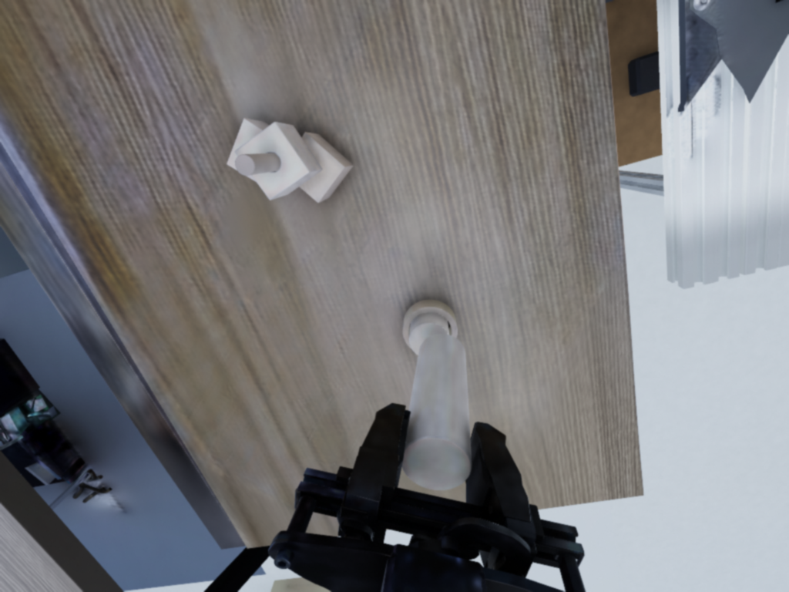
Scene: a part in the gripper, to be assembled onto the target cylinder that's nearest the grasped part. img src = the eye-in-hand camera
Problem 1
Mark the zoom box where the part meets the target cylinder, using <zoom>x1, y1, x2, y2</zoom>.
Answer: <zoom>290, 330, 540, 580</zoom>
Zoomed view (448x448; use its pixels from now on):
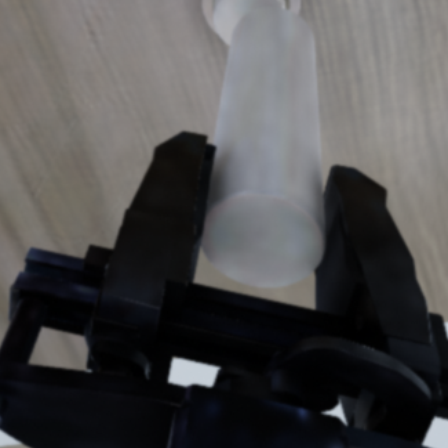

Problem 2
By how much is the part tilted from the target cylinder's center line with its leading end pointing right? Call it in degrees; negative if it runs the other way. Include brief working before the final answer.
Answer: Leading end at (272,43)
50 mm back along its center line: (267,132)
If it were straight, that would be at (280,133)
The difference has a component of 12.2 px left
At about 3.5 px/mm, that's 12.2 / 3.5 = 3.5 mm
Its back end leans asin(3.5 / 50) = 4° that way, so its leading end points right
Answer: 4

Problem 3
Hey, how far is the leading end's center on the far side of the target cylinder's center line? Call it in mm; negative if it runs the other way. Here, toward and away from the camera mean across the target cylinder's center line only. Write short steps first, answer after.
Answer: Leading end at (272,43), target cylinder at (250,20)
Gap along the axis ≈ 24.3 mm
Pushed straight on, it lands at (269,11)
Its miss has a component of 7.8 px to the near side
Scale that way ≈ 2.27 px/mm
Offset = 7.8 / 2.27 = 3.4 mm
Answer: -3.4

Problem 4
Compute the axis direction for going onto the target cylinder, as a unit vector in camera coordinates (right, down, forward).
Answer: [0.08, -0.37, 0.93]

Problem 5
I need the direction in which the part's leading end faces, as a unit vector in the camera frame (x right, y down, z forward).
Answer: [0.15, -0.37, 0.92]
